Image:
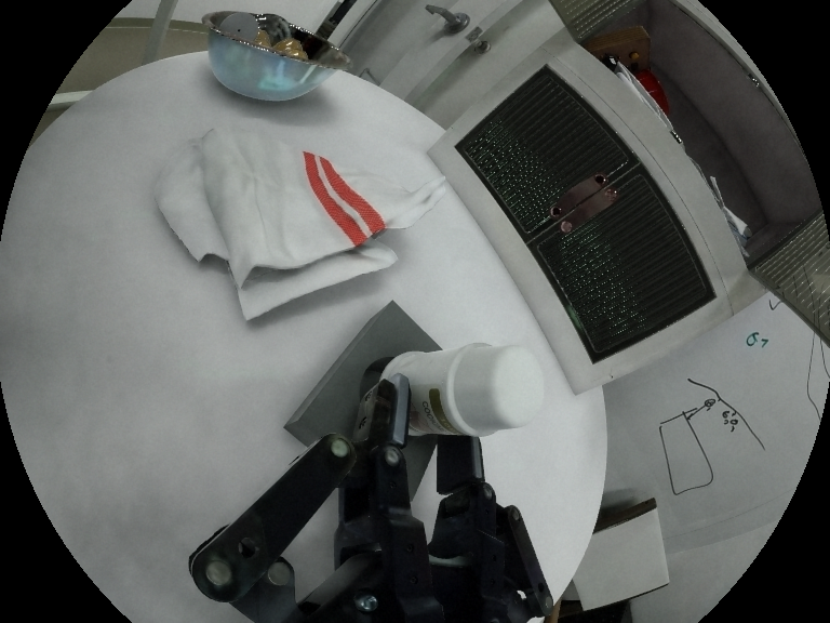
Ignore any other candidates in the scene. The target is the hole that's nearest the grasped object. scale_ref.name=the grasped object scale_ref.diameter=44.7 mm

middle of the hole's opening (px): [399, 398]
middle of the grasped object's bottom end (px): [415, 393]
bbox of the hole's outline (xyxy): [359, 356, 433, 442]
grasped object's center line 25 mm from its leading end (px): [444, 391]
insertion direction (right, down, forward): [-0.61, 0.45, 0.65]
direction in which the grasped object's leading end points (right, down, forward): [-0.53, 0.27, 0.81]
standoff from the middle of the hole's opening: 9.9 mm
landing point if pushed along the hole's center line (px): [404, 397]
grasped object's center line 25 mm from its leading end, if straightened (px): [448, 379]

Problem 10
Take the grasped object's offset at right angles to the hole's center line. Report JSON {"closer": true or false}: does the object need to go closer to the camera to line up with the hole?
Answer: {"closer": true}

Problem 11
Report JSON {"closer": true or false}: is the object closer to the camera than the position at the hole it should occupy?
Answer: {"closer": false}

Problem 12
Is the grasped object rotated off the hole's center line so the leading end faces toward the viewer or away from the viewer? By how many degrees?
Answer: 11 deg away

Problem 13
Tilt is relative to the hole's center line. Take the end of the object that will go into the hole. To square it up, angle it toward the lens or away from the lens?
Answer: Toward the lens

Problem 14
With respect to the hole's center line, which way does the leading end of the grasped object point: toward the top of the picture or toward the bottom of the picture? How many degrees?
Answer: 10 deg up

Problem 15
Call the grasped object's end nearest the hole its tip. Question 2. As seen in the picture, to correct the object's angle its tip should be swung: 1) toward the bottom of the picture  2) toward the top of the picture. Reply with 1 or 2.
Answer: 1
